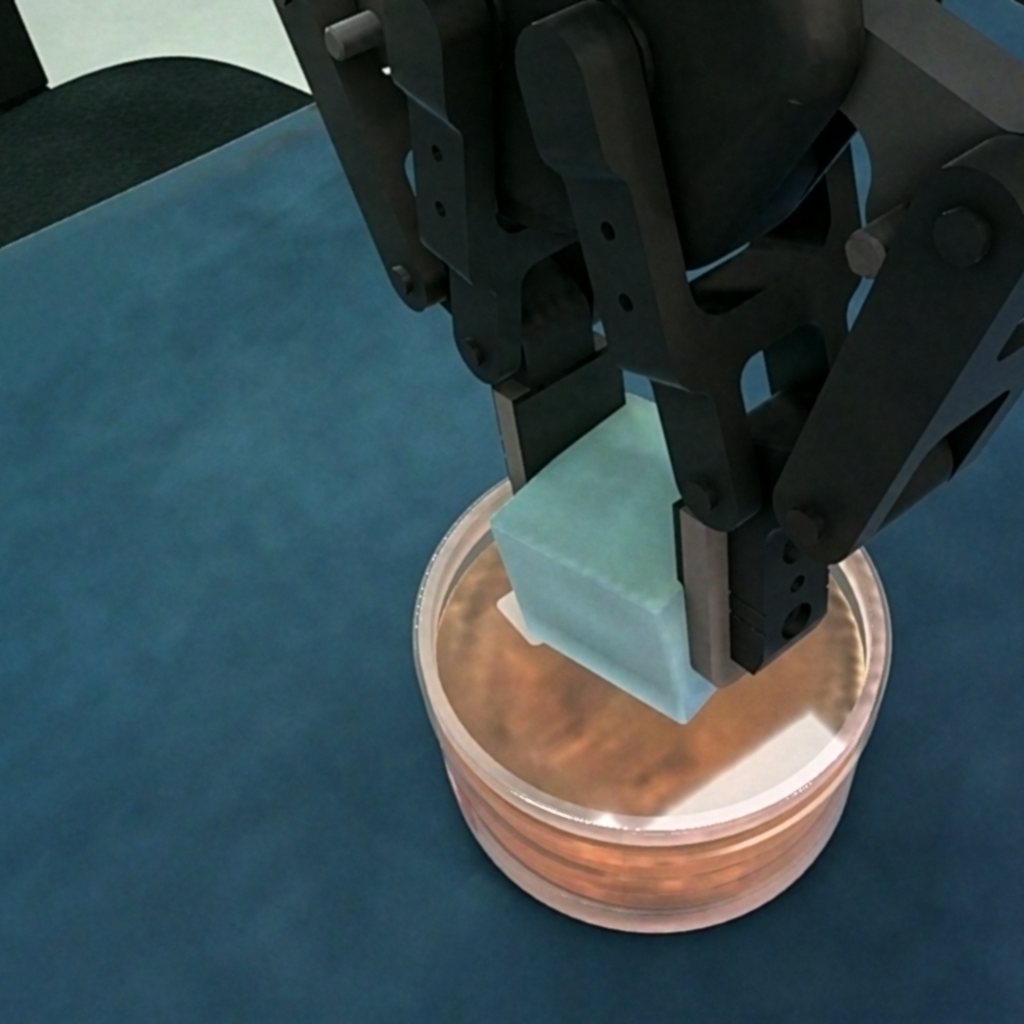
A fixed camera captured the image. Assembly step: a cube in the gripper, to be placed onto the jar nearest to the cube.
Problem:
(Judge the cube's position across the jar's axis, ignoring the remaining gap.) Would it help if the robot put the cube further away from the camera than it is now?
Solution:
Yes

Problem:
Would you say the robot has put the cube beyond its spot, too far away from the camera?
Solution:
No

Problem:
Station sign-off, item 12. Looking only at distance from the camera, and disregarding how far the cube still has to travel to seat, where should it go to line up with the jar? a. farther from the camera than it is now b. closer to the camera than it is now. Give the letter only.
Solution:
a

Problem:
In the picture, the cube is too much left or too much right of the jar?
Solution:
Too much right

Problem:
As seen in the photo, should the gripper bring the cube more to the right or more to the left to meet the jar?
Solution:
It should bring it more to the left.

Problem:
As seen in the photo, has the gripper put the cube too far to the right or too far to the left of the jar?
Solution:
It has put it too far to the right.

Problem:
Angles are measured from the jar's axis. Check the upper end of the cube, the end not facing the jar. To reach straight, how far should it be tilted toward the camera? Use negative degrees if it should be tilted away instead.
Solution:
5°

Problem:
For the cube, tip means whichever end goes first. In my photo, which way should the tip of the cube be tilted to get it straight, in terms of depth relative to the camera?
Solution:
Away from the camera

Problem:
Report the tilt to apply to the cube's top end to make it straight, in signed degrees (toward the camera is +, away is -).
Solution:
+5°

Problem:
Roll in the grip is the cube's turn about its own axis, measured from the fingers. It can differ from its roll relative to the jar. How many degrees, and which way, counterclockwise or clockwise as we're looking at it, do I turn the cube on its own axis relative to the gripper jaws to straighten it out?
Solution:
8 degrees clockwise

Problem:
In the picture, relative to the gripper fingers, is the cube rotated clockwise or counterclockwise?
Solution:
It's rotated counterclockwise.

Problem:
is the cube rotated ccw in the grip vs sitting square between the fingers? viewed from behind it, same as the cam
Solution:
yes

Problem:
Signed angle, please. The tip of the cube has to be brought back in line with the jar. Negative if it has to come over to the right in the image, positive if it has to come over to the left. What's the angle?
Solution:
9°

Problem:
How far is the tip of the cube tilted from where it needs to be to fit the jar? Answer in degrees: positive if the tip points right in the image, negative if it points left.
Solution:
+9°
